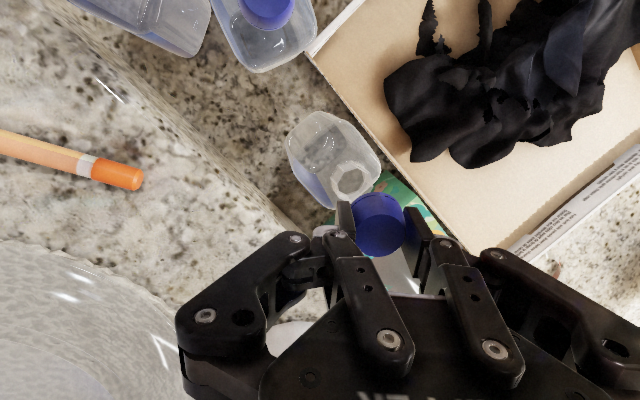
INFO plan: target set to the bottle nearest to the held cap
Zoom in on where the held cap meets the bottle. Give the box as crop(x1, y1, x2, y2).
crop(290, 120, 430, 260)
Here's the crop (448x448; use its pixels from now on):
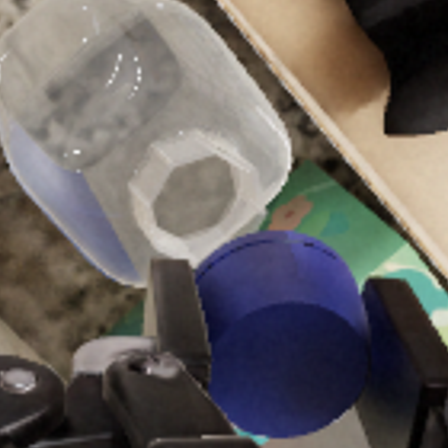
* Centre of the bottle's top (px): (206, 209)
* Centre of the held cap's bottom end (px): (268, 309)
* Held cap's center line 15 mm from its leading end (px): (281, 351)
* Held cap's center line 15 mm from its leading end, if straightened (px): (298, 344)
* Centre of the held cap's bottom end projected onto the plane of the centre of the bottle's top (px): (218, 252)

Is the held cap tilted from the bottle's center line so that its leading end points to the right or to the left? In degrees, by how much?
10° right

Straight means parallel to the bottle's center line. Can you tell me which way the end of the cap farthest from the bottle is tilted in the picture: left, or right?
Left

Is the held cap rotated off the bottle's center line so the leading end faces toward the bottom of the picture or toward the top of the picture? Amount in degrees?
5° up

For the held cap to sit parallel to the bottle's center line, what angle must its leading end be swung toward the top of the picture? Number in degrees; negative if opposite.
-5

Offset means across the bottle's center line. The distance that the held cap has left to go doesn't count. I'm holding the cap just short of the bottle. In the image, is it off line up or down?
down

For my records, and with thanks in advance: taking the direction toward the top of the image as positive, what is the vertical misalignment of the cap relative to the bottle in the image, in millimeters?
-9 mm
